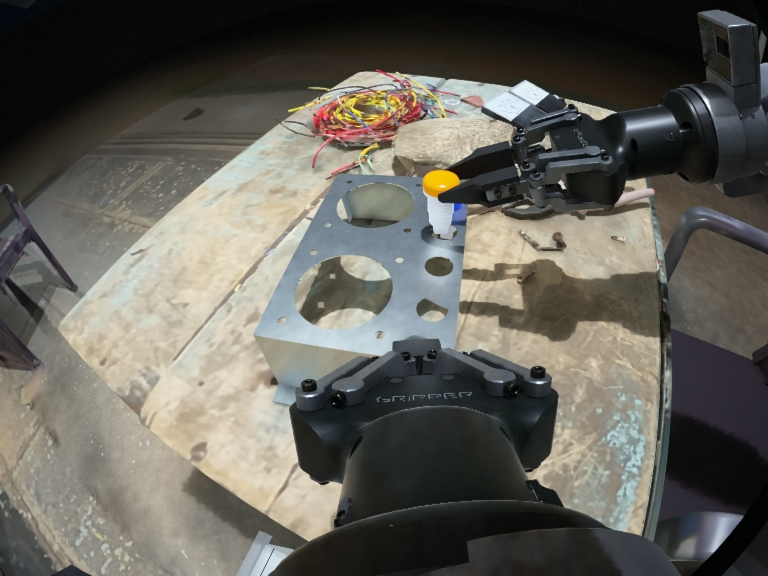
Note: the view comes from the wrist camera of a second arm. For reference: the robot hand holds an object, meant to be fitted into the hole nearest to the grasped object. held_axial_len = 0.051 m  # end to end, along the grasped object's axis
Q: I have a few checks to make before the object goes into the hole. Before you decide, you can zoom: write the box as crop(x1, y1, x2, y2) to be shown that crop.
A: crop(400, 180, 500, 280)
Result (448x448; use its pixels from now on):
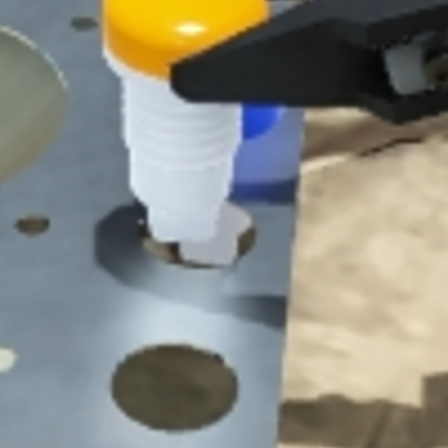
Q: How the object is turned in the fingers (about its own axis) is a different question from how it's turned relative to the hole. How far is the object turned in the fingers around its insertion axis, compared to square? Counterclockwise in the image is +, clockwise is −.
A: 7.8°
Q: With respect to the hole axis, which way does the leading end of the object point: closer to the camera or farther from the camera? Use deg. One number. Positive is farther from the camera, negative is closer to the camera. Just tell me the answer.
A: 1.1
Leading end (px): (179, 220)
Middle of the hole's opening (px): (197, 230)
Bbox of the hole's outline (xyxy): [139, 193, 256, 268]
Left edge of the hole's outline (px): (139, 227)
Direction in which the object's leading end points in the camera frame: [0.08, 0.65, 0.75]
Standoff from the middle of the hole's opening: 2.9 mm
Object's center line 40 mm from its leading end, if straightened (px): (184, 35)
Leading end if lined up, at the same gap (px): (198, 218)
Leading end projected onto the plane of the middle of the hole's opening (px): (179, 232)
